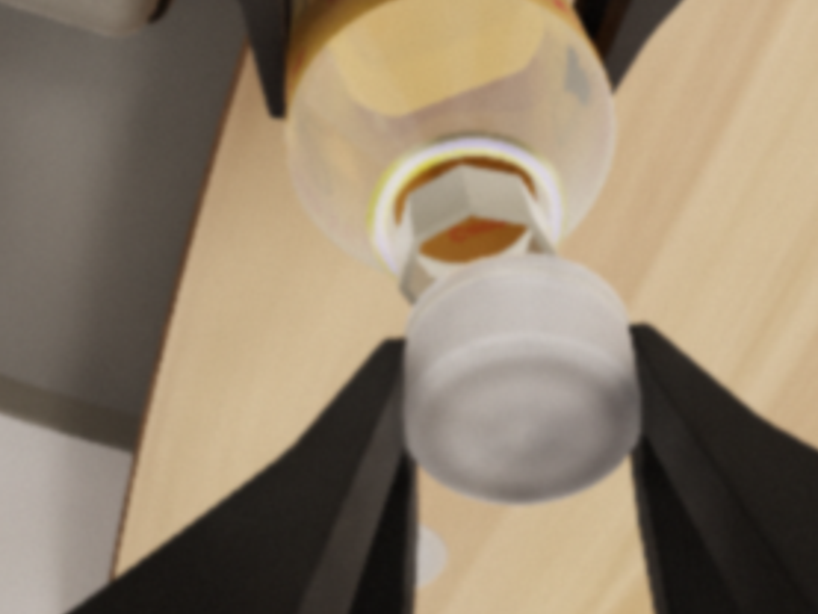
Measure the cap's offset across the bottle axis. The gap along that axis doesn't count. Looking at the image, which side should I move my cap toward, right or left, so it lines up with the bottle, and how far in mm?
Left, 2.8 mm
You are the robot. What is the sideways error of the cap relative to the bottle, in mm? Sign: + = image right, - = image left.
+2.8 mm
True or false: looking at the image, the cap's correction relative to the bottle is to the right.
False
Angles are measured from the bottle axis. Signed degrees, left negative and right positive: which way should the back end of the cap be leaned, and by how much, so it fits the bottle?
+7°
